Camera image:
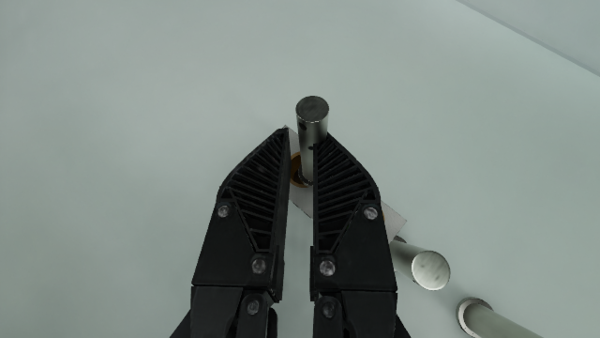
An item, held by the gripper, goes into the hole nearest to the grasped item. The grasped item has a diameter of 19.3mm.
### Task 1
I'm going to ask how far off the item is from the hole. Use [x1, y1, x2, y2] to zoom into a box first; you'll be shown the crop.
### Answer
[220, 110, 350, 240]
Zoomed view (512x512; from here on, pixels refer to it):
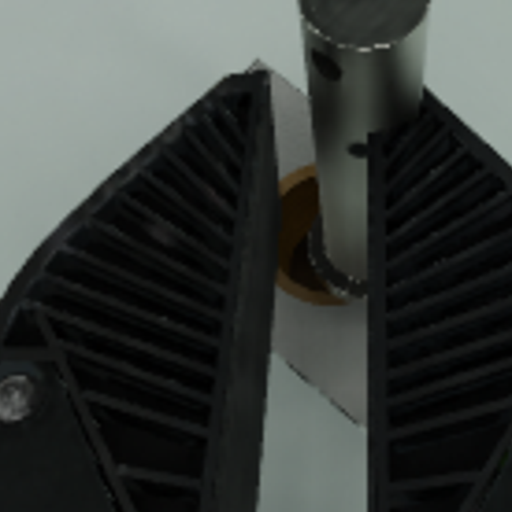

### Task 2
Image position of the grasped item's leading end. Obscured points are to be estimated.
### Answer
(367, 249)

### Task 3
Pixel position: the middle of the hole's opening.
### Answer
(329, 232)

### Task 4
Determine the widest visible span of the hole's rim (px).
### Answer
122 px

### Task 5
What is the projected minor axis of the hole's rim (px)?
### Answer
118 px

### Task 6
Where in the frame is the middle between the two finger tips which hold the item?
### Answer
(365, 140)

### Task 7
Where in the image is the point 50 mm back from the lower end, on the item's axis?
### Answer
(365, 72)

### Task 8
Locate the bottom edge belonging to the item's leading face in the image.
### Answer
(367, 304)

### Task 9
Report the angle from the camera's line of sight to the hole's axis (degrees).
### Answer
12 degrees

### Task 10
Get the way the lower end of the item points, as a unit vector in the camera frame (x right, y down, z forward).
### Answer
[0.06, 0.42, 0.90]

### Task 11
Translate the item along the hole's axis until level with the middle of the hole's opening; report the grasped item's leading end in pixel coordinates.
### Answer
(367, 253)

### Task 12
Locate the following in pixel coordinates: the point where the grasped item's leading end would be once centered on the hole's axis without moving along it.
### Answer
(328, 228)

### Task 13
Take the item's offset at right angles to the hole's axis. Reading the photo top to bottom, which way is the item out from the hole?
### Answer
Toward the bottom

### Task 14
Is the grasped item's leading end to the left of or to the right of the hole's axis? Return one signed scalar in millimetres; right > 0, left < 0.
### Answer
6.3

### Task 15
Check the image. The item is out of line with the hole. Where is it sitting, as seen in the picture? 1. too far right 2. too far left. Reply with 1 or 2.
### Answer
1

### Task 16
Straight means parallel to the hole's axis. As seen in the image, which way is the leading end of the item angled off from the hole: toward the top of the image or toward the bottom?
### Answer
bottom

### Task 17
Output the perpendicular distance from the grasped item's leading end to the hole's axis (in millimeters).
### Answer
7.3 mm
